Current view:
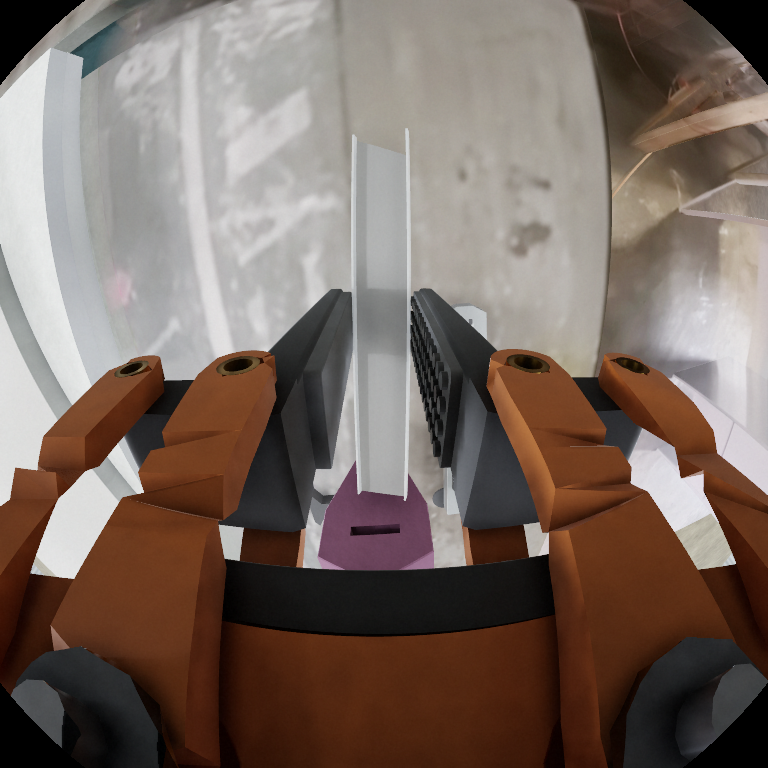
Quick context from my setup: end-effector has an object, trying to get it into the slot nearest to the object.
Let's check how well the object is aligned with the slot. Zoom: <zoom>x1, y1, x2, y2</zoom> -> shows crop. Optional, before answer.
<zoom>190, 280, 490, 580</zoom>
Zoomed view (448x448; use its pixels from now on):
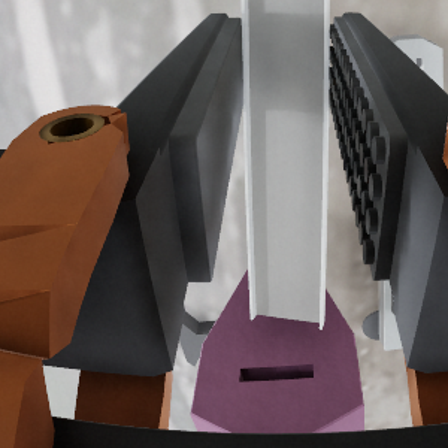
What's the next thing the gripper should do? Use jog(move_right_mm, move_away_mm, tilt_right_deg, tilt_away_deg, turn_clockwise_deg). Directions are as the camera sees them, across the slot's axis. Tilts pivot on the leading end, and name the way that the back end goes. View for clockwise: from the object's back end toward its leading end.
jog(-5.5, -4.5, -7, -10, -14)
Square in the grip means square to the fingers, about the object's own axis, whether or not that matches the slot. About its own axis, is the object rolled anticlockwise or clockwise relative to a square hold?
clockwise
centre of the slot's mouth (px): [276, 373]
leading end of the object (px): [287, 321]
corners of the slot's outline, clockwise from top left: [240, 368], [313, 364], [313, 377], [239, 381]
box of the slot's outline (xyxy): [239, 364, 313, 381]
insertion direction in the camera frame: [0.10, 0.89, 0.44]
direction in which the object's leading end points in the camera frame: [0.00, 0.96, 0.26]
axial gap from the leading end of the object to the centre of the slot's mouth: 16 mm
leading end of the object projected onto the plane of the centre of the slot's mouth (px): [293, 358]
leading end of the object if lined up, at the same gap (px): [269, 336]
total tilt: 12°
